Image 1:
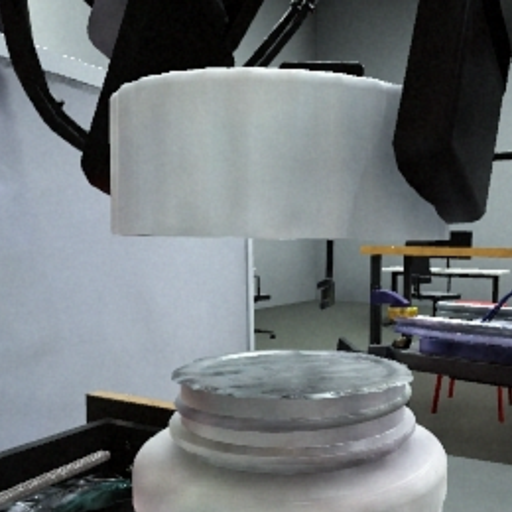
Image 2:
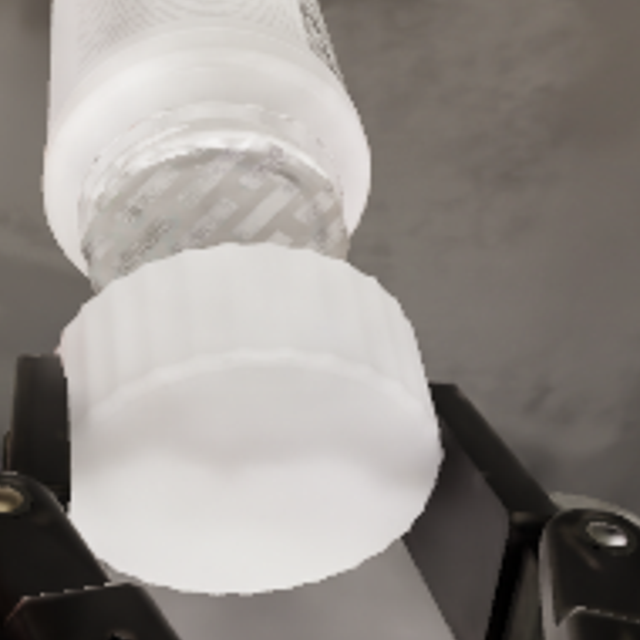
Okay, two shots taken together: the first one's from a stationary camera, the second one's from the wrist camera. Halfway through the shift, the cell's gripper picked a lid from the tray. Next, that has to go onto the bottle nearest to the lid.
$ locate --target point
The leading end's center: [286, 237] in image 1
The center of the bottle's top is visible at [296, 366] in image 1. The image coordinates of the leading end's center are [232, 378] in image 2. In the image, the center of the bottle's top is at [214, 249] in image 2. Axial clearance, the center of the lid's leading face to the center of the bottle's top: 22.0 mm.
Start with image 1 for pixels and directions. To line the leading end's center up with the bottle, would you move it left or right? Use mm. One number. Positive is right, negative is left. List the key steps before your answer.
Leading end at [286, 237], bottle at [296, 366]
Gap along the axis ≈ 22.0 mm
Pushed straight on, it lands at [286, 372]
Its miss has a component of 9.3 px left
Scale that way ≈ 5.99 px/mm
Offset = 9.3 / 5.99 = 1.6 mm
=> 1.6
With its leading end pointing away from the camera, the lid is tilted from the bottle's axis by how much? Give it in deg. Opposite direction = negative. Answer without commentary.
1
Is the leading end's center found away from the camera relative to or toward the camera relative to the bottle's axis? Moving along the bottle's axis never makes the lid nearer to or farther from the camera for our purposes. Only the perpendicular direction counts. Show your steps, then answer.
Image 1: leading end at [286, 237], bottle at [296, 366]
Image 2: leading end at [232, 378], bottle at [214, 249]
Let g be the gap along the axis, d the offset away from image 1's camera, and s the offset to the right in image 1
s ≈ -1.6 mm
In image 1 it looks 20.5 mm out along the axis: 0.98 g + 0.21 d = 20.5
In image 2 it looks 18.2 mm out along the axis: 0.65 g - 0.72 d - 0.23 s = 18.2
Solving: g = 22.0 mm, d = -4.9 mm
=> Toward
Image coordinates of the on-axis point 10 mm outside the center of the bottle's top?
[296, 308]
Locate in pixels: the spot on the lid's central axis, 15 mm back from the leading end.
[286, 139]
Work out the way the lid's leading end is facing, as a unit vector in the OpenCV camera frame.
[-0.02, 0.99, 0.14]
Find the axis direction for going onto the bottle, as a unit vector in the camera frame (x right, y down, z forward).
[-0.02, 0.99, 0.12]
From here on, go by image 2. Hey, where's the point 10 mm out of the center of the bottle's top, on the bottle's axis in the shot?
[220, 294]
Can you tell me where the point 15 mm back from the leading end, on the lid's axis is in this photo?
[244, 463]
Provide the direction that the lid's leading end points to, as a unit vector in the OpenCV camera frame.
[-0.02, -0.66, 0.75]
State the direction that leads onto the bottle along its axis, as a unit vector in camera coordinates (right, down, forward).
[-0.02, -0.64, 0.77]
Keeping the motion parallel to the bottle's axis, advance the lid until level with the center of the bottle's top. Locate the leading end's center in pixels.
[217, 274]
